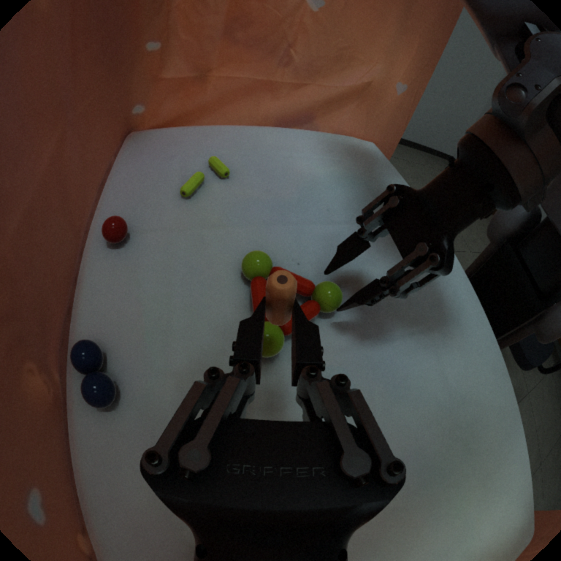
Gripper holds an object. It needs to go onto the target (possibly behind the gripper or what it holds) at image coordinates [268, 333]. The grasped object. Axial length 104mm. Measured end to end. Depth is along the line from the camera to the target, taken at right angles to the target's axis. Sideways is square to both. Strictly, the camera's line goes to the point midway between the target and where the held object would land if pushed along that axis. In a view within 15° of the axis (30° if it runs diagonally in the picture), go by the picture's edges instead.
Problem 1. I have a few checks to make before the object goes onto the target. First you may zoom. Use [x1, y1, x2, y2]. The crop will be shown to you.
[240, 270, 340, 370]
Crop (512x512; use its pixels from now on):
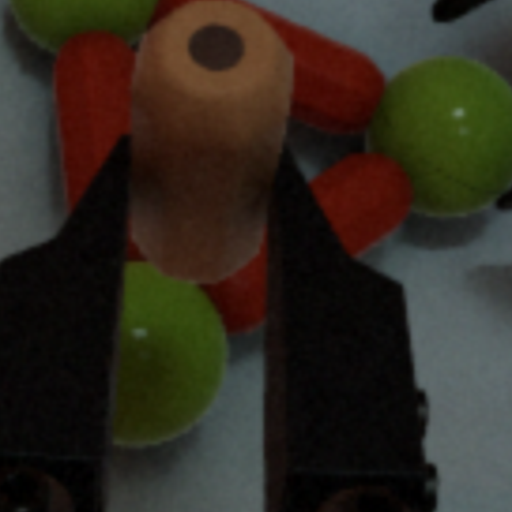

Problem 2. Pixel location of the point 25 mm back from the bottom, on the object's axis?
(195, 244)

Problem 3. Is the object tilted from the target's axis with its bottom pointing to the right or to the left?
Right

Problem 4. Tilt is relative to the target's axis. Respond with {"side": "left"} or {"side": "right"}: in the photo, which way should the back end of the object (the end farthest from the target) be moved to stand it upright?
{"side": "right"}

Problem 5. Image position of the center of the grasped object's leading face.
(188, 307)

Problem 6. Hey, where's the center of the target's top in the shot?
(147, 322)

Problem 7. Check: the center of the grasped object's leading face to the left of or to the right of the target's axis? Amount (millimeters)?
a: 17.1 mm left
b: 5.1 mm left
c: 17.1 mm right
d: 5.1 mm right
d

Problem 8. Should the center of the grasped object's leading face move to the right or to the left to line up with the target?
Left

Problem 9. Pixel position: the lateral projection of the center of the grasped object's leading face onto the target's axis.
(167, 279)

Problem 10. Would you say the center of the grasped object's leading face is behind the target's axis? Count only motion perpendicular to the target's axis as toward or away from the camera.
No

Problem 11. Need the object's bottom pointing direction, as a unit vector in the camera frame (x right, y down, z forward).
[-0.05, 0.53, 0.84]
